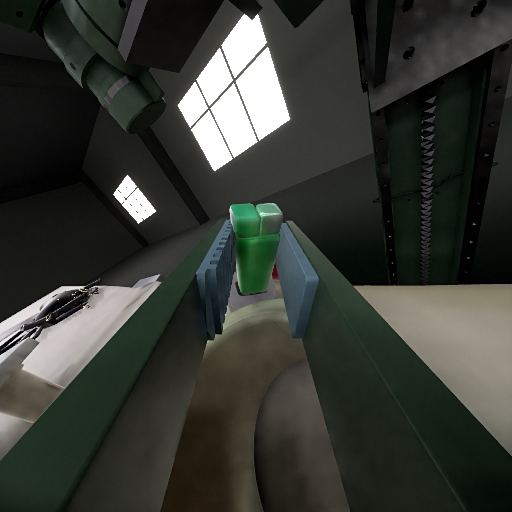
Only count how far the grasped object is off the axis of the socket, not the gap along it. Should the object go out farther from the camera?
Yes
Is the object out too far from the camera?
No
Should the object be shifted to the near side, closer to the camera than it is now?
No
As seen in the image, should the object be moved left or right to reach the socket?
Left
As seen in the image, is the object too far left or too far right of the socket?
Too far right
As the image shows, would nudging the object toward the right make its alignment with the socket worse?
Yes
